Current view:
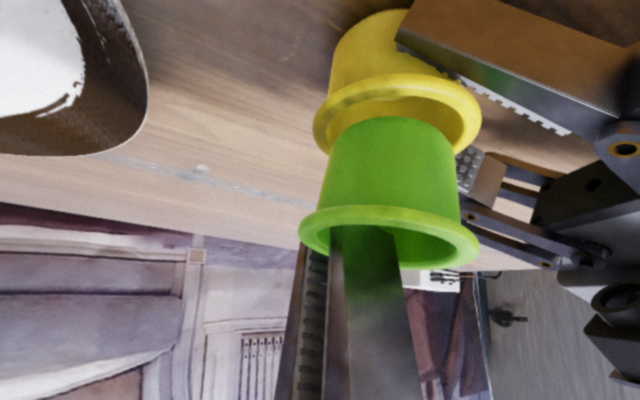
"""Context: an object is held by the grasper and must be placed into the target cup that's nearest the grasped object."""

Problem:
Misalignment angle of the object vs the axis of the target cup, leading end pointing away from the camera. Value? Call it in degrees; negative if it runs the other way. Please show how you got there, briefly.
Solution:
If it were straight, the object would be seen about 62° from end-on
It's seen about 56° from end-on
Its tail end leans 62 - 56 = 6° closer to the camera, so its leading end points farther from the camera
=> 6
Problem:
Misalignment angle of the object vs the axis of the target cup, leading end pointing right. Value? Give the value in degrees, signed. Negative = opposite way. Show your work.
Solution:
Leading end at (390, 151)
30 mm back along its center line: (383, 236)
If it were straight, that would be at (390, 239)
The difference has a component of 7.2 px left
At about 3.4 px/mm, that's 7.2 / 3.4 = 2.1 mm
Its tail end leans asin(2.1 / 30) = 4° that way, so its leading end points right
=> 4
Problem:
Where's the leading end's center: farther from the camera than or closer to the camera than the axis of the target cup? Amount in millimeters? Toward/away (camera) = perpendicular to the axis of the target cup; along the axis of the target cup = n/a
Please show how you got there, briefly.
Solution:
Leading end at (390, 151), target cup at (391, 139)
Gap along the axis ≈ 4.7 mm
Pushed straight in, it lands at (390, 138)
Its miss has a component of 0.9 px closer to the camera
Scale that way ≈ 1.5 px/mm
Offset = 0.9 / 1.5 = 0.6 mm
=> 0.6 mm closer
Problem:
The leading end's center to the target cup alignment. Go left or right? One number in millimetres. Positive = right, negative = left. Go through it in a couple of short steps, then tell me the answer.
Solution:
Leading end at (390, 151), target cup at (391, 139)
Gap along the axis ≈ 4.7 mm
Pushed straight in, it lands at (390, 138)
Its miss has a component of 1.5 px left
Scale that way ≈ 3.0 px/mm
Offset = 1.5 / 3.0 = 0.5 mm
=> 0.5
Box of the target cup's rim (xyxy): [325, 97, 464, 167]
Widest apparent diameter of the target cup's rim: 139 px
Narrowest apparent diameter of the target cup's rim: 70 px
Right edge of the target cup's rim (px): (463, 136)
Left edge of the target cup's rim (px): (326, 143)
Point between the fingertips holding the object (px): (345, 247)
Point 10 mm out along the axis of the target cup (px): (391, 166)
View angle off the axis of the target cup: 60°
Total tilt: 7°
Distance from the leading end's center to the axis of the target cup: 0.8 mm
